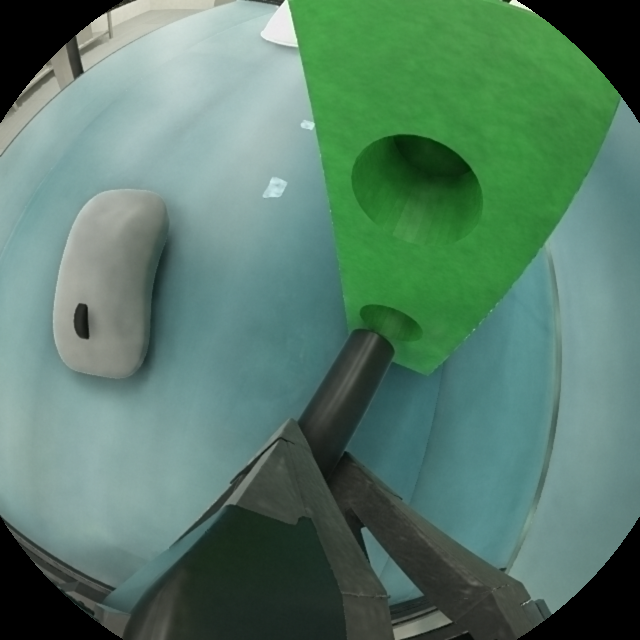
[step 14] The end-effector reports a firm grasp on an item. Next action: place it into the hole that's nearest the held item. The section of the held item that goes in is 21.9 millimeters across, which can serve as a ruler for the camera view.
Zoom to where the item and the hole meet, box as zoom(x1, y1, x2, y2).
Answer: zoom(280, 220, 530, 470)
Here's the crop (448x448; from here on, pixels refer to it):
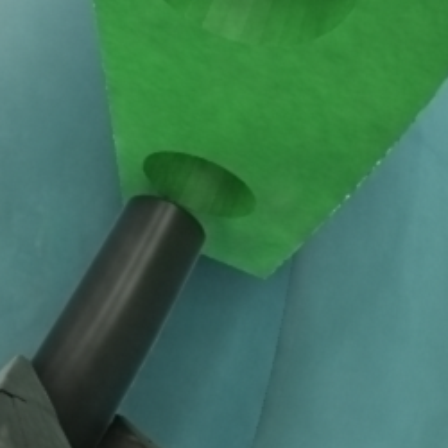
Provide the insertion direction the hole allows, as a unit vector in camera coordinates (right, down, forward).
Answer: [0.45, -0.84, 0.32]
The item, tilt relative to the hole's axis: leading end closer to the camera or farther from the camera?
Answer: farther
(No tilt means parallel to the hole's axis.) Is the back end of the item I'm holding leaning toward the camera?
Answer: Yes.
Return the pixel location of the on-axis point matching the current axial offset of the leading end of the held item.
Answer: (188, 210)
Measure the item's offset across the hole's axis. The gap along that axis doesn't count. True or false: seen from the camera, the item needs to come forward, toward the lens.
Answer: True
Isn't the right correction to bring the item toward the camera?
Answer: Yes
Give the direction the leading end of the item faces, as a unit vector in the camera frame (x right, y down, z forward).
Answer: [0.50, -0.76, 0.42]
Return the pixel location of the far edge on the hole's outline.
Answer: (188, 207)
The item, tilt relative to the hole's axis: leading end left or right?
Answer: right
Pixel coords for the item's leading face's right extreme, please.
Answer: (206, 240)
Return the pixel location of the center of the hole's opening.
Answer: (198, 187)
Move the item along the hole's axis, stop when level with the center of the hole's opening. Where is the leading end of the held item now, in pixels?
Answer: (175, 199)
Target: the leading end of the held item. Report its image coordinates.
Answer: (166, 220)
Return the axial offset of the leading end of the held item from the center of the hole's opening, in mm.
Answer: 6.1
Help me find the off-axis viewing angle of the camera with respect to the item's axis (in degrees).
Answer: 63.9
